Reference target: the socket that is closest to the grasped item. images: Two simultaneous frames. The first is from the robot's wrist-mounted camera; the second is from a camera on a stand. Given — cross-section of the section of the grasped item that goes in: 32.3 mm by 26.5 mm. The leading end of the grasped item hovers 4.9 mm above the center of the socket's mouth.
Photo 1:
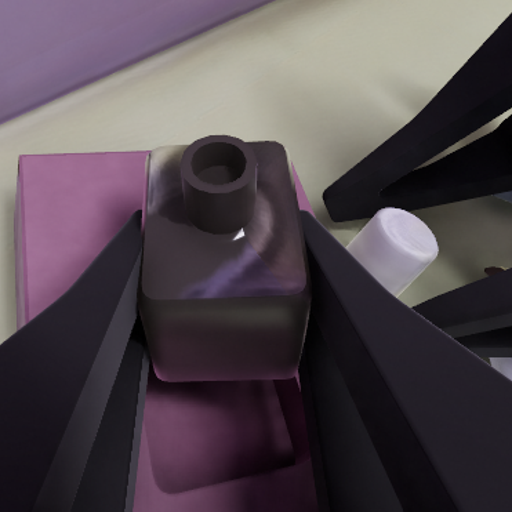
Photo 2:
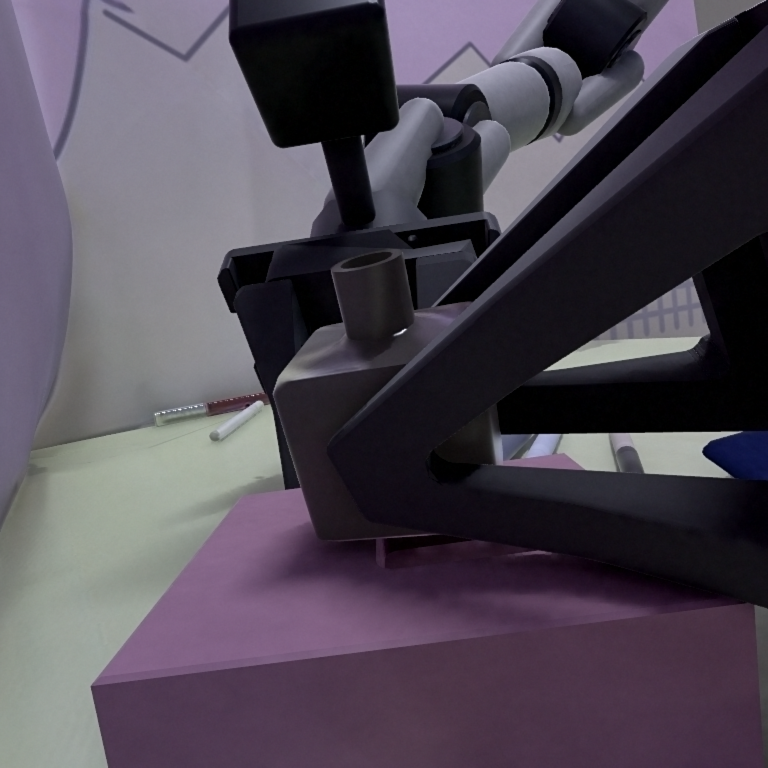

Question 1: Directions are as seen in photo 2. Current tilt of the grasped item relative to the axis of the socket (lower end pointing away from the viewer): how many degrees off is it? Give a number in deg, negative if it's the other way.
15
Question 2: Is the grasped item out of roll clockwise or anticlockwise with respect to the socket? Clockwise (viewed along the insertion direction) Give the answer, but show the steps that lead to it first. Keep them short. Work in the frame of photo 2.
Across its lower end, its midline runs from (334, 502) to (504, 487)
Matched to the socket, that would run from (331, 513) to (502, 475)
So it's rolled about 14° clockwise
Final answer: clockwise
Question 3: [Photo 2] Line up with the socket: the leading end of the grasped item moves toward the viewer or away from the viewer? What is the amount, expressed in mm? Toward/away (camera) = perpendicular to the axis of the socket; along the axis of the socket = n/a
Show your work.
Photo 2: lower end at (416, 494), socket at (478, 519)
Photo 1: lower end at (223, 299), socket at (216, 365)
Let g be the gap along the axis, d the offset away from photo 2's camera, and s the offset to the right in photo 2
s ≈ -10.5 mm
In photo 2 it looks 5.2 mm out along the axis: 0.93 g + 0.36 d + 0.02 s = 5.2
In photo 1 it looks -6.0 mm across the axis (right is positive): 0.69 d + 0.73 s = -6.0
Solving: g = 4.9 mm, d = 2.4 mm
Final answer: 2.4 mm toward
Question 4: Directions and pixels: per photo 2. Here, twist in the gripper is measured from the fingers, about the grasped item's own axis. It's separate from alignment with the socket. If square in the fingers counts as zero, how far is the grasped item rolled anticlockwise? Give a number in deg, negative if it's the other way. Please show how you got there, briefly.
Across its lower end, its midline runs from (334, 502) to (504, 487)
Square in the fingers, that would run from (334, 500) to (504, 488)
So it's rolled about 1° anticlockwise
Final answer: 1
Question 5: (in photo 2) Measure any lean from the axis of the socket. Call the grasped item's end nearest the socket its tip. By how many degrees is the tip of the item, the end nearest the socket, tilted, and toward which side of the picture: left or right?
5° to the right
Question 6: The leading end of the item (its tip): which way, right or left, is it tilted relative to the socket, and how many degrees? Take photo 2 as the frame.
Right, 5°
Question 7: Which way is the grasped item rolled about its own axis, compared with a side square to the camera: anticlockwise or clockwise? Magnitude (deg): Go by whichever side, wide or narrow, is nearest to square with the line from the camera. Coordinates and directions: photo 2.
16 degrees clockwise
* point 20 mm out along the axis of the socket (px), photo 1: (248, 319)
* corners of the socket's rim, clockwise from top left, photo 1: (122, 283), (260, 268), (323, 459), (156, 498)
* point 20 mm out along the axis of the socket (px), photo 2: (465, 408)
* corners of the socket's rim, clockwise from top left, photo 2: (377, 503), (555, 480), (616, 540), (374, 571)
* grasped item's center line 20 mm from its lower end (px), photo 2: (391, 396)
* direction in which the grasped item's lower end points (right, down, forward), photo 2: [0.23, 0.90, 0.36]
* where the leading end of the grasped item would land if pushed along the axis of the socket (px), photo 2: (419, 520)
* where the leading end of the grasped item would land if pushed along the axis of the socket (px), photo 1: (216, 310)
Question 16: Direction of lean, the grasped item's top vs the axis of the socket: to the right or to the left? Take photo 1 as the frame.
left
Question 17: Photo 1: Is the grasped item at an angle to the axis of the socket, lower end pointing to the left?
no
